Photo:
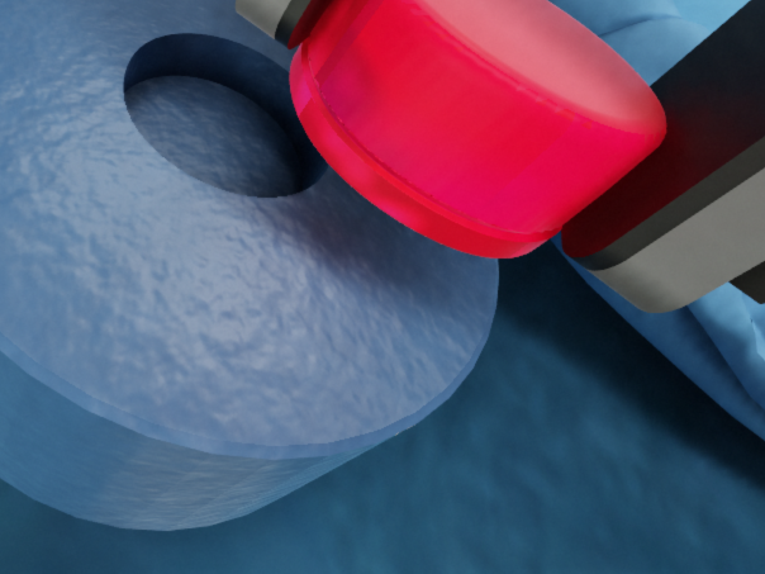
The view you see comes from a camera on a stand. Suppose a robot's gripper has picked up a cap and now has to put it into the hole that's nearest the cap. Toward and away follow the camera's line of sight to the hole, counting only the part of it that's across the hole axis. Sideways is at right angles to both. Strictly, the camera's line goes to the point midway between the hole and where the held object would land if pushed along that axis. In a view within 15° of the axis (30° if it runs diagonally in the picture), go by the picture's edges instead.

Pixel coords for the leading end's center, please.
(414,132)
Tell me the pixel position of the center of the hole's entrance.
(231,105)
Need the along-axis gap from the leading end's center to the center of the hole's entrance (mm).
18 mm
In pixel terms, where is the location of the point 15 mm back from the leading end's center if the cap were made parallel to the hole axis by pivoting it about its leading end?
(506,28)
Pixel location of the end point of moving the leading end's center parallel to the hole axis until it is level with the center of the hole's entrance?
(337,219)
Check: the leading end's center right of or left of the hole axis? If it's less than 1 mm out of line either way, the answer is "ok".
right
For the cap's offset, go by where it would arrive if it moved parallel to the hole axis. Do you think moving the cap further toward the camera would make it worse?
Yes
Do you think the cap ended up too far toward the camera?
Yes
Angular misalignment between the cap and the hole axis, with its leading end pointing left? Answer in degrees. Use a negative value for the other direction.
1
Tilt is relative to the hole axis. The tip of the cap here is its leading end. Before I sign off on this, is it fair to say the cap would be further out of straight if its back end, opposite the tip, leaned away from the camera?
Yes
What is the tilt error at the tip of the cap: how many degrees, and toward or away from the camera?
3° toward the camera
